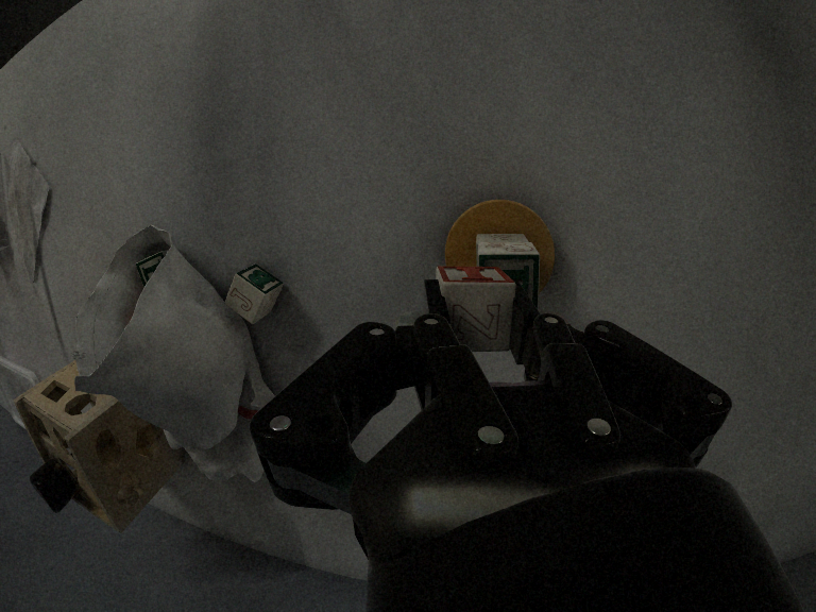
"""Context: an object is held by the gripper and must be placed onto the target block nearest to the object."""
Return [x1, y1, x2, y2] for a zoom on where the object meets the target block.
[350, 160, 630, 440]
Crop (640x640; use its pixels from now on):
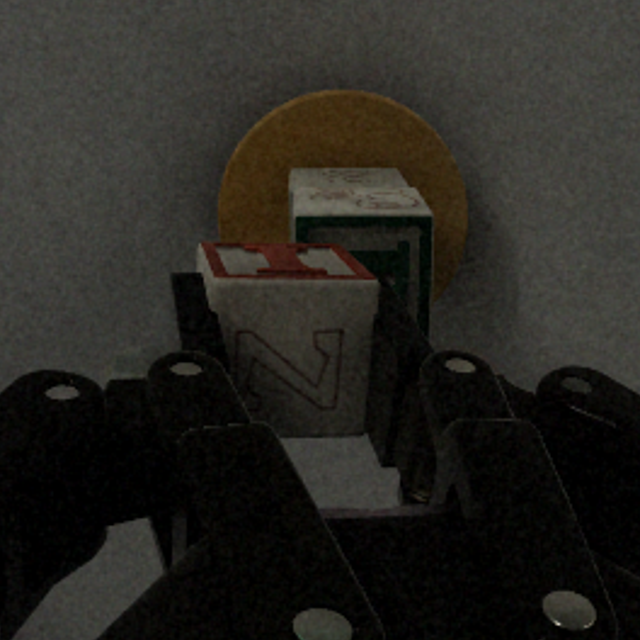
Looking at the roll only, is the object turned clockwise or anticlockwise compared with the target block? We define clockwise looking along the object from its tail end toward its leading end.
clockwise
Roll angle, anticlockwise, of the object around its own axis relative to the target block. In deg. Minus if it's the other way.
-3.9
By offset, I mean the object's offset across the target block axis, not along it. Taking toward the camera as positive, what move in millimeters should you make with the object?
4 mm
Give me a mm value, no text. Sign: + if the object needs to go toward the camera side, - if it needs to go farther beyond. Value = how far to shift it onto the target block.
4
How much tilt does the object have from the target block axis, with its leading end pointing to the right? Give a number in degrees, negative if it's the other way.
-11.2
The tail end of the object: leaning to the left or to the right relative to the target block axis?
right
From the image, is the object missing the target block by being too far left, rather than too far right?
Yes
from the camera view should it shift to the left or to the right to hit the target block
to the right
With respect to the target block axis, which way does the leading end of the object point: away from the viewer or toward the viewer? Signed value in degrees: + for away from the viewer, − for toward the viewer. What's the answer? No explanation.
0.9
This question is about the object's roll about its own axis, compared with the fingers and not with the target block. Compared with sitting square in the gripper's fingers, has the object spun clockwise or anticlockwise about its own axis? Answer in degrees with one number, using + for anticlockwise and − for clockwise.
-0.1
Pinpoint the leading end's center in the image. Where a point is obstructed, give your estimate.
(267, 312)
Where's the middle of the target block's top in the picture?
(363, 282)
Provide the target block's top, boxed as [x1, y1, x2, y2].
[291, 212, 435, 349]
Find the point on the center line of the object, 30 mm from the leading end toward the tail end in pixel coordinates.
(293, 362)
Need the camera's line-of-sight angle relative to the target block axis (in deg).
17.2 degrees
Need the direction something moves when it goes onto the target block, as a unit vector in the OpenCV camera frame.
[0.18, -0.34, 0.92]
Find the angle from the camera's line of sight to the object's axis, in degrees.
19.2 degrees
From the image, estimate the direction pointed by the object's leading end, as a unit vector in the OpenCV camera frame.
[-0.01, -0.31, 0.95]
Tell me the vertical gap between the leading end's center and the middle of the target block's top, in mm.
5 mm
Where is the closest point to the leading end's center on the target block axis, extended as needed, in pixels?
(365, 290)
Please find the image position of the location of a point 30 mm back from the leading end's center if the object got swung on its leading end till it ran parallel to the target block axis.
(260, 367)
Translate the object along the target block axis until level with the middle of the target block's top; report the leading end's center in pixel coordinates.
(268, 304)
